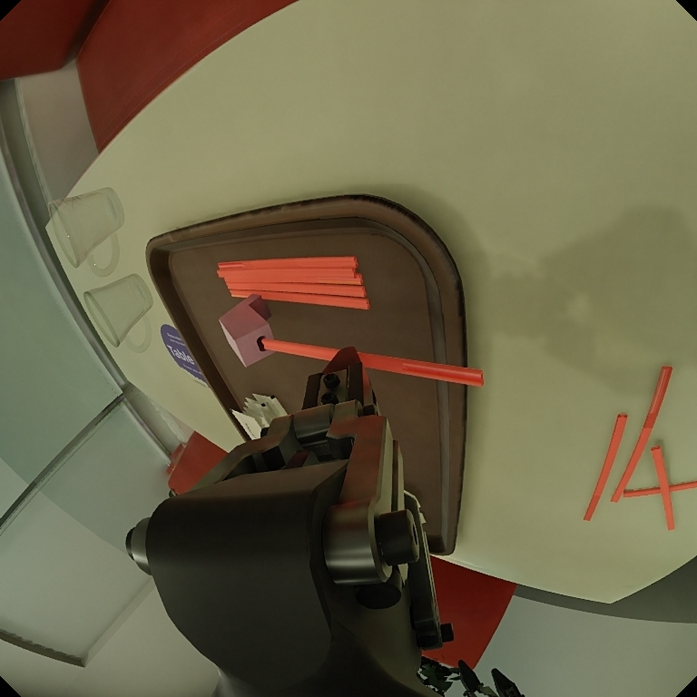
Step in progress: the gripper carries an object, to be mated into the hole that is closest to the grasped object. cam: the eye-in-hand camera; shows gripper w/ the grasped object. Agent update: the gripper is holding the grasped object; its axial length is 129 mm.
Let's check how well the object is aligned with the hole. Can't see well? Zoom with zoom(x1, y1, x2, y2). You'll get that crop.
zoom(230, 280, 330, 380)
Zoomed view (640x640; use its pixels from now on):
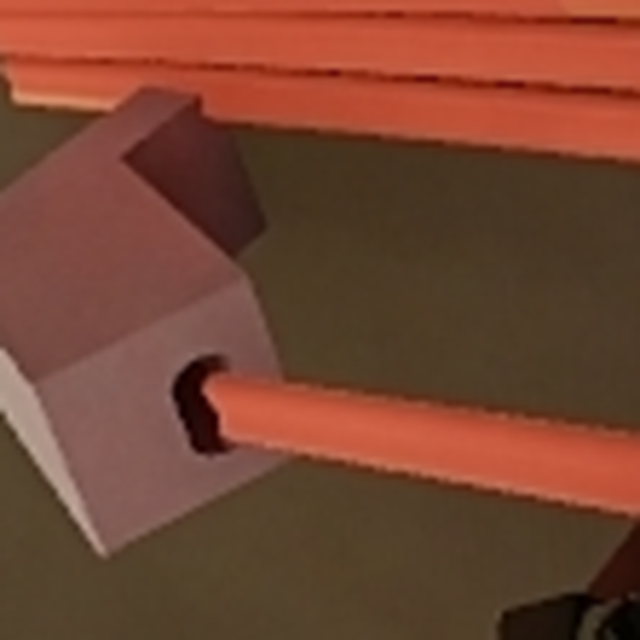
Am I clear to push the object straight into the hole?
No. Swing the object's back end 16 deg left and 12 deg down in the image, pivoting on its leading end. Move the object 2.3 mm down in the image. Then slide it straight in.
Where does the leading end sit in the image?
(223, 406)
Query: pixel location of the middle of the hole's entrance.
(213, 405)
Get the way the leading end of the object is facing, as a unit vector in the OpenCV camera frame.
[-0.74, -0.10, 0.66]
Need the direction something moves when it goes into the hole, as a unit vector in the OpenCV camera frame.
[-0.55, -0.37, 0.75]
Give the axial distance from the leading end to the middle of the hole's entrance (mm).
5.5 mm
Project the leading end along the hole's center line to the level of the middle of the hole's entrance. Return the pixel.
(204, 385)
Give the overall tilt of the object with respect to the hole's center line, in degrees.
20 deg
